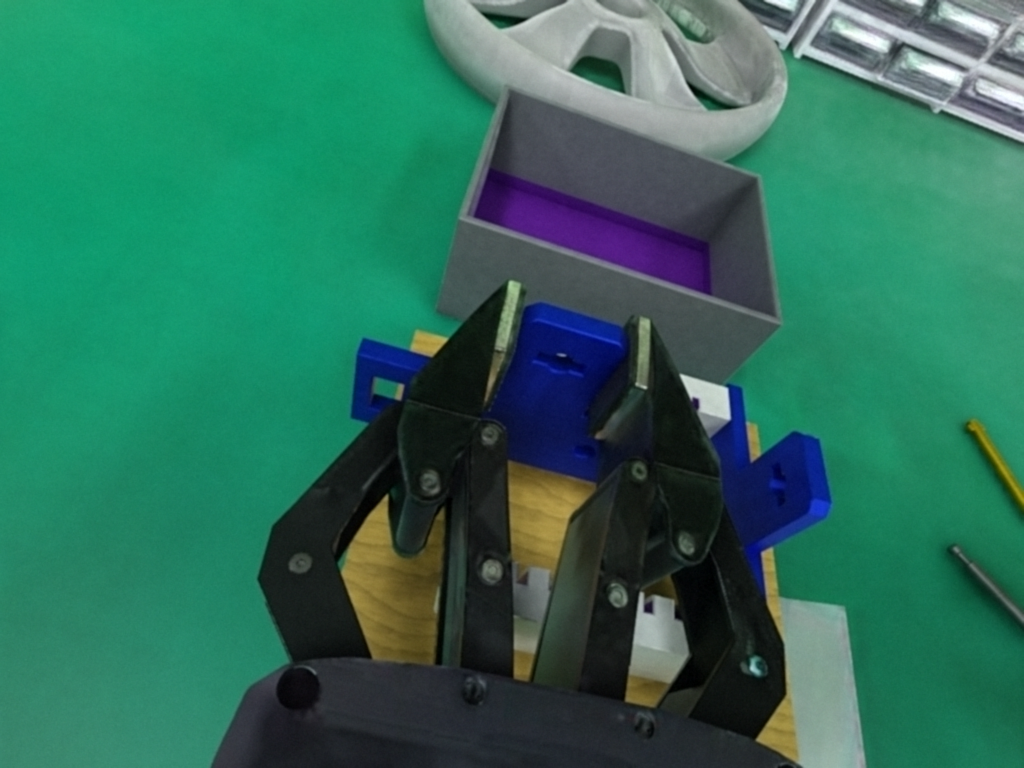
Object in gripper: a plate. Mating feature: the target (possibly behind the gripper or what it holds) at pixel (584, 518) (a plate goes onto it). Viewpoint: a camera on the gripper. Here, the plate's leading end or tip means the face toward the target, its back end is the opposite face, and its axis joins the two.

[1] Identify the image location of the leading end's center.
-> (506, 451)
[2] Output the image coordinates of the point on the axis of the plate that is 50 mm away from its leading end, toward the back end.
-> (557, 362)
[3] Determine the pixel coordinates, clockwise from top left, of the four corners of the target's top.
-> (415, 328), (757, 423), (801, 763), (310, 666)
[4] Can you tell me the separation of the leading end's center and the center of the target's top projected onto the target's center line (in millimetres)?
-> 22 mm
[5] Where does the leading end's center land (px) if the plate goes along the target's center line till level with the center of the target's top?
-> (491, 479)
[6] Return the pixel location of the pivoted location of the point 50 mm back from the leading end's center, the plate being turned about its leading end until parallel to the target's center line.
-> (557, 362)
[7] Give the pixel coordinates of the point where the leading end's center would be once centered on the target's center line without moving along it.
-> (608, 493)
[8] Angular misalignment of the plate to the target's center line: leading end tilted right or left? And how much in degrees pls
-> 0 degrees
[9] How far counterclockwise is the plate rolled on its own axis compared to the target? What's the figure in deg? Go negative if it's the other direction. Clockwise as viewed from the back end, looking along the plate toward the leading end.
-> 0
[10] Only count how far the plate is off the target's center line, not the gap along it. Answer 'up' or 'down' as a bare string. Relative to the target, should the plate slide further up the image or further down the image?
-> down
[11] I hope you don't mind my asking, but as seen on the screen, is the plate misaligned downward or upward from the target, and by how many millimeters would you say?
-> Upward, 11 mm
